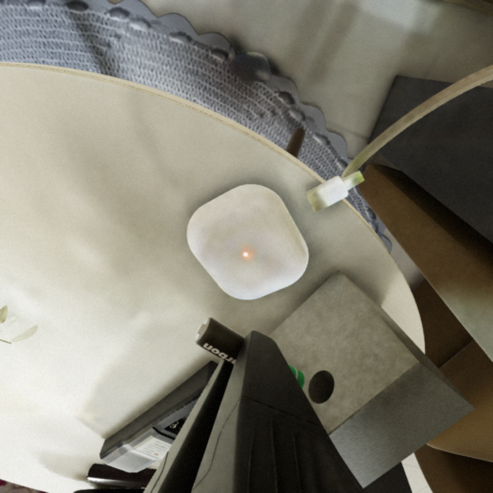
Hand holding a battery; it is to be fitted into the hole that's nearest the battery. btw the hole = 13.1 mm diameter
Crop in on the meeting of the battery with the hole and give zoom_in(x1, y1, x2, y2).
zoom_in(220, 290, 380, 450)
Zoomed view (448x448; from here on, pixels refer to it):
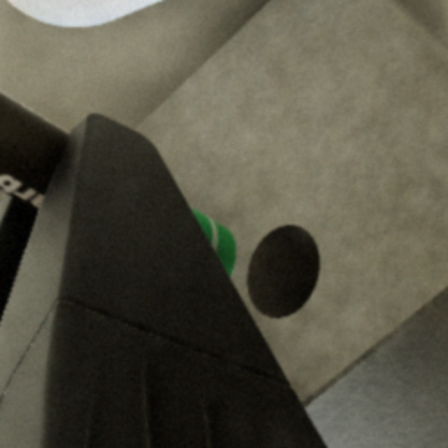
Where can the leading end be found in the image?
(213, 265)
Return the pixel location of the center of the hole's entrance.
(282, 270)
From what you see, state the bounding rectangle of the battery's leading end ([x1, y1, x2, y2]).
[188, 228, 239, 304]
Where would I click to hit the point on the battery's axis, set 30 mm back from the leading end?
(36, 161)
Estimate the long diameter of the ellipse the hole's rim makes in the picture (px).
95 px
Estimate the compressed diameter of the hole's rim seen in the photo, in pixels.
70 px
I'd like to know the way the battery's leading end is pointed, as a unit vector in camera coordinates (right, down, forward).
[0.79, 0.56, 0.24]
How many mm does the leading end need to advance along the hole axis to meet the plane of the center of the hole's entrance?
12 mm
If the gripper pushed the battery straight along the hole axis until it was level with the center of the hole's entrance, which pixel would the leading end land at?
(273, 302)
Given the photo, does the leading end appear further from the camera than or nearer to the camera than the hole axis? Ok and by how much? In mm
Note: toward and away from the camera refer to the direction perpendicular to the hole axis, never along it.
nearer, 1 mm
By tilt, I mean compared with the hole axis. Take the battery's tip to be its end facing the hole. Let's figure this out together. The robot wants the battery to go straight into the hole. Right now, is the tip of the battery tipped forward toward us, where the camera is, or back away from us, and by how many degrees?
Forward toward us, 7 degrees.
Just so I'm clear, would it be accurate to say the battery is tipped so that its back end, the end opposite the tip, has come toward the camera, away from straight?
No
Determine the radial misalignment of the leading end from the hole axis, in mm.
5 mm
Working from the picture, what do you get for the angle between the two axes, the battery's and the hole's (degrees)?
7°
